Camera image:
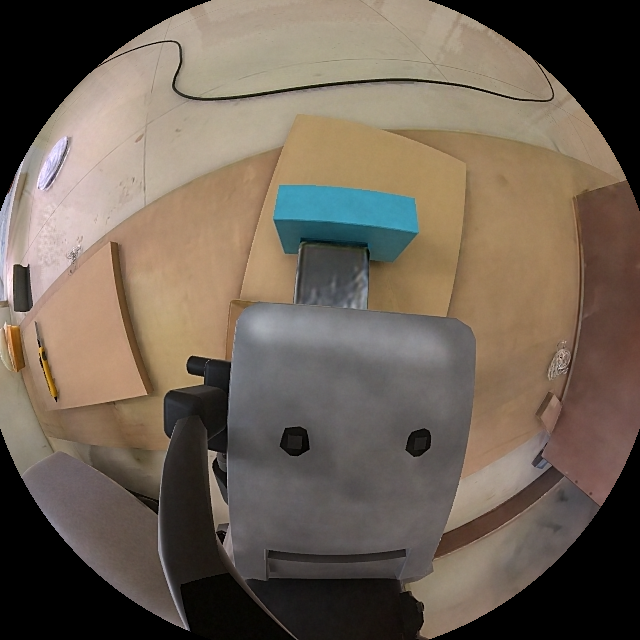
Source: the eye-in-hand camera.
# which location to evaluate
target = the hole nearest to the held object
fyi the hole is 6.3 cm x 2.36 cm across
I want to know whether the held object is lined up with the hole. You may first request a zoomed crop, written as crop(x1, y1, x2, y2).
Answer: crop(270, 190, 420, 340)
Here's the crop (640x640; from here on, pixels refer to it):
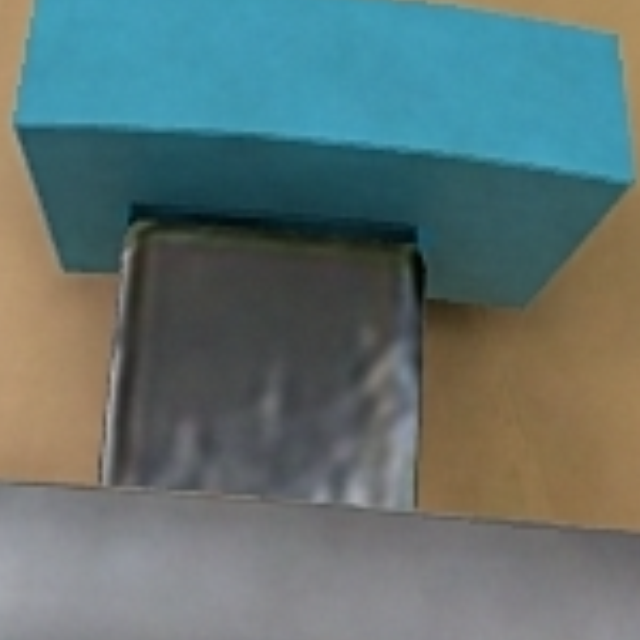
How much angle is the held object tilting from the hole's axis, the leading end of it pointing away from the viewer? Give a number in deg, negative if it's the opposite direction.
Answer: -3
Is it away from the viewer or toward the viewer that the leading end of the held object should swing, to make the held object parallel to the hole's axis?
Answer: Away
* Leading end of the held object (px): [274, 244]
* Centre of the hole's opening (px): [276, 237]
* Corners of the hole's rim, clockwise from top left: [118, 201], [440, 227], [415, 274], [126, 251]
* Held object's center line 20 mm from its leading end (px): [268, 338]
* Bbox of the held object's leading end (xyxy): [130, 216, 423, 273]
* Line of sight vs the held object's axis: 68°
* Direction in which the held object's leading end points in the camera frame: [0.08, -0.99, 0.07]
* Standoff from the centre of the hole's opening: 3.4 mm
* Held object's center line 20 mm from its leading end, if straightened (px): [269, 337]
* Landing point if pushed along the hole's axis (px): [275, 229]
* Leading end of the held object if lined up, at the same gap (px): [275, 252]
